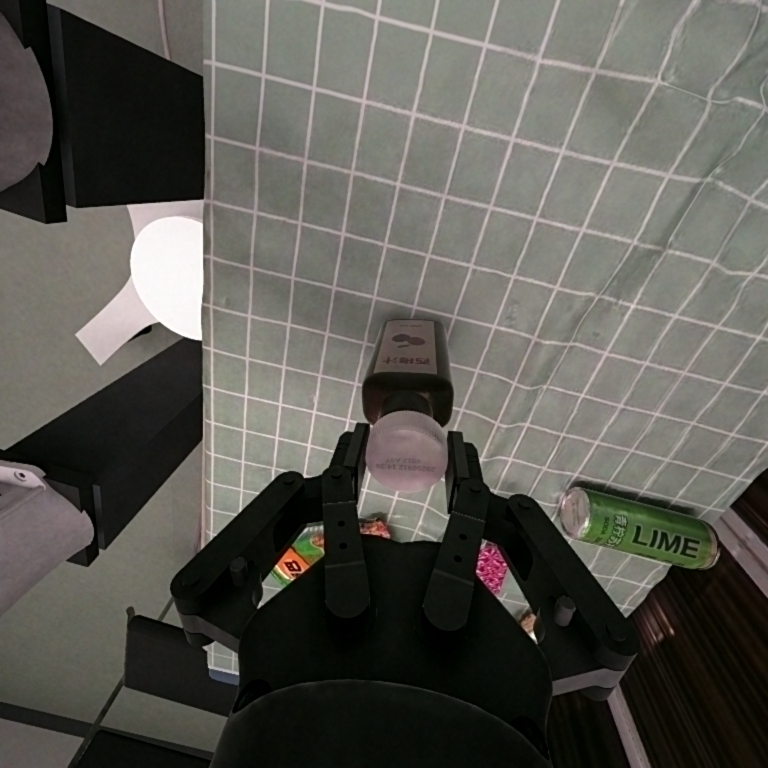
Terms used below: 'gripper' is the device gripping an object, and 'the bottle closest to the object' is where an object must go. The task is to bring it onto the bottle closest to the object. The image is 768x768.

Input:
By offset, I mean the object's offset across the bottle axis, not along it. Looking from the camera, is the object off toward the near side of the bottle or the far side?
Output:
Near side
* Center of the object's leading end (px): (407, 443)
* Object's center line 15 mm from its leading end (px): (405, 462)
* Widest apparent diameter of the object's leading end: 79 px
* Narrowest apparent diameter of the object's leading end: 64 px
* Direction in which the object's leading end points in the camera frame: [0.10, -0.46, 0.88]
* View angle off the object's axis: 37°
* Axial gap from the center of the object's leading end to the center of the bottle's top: 23.4 mm
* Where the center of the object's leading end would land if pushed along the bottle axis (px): (409, 419)
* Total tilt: 0°
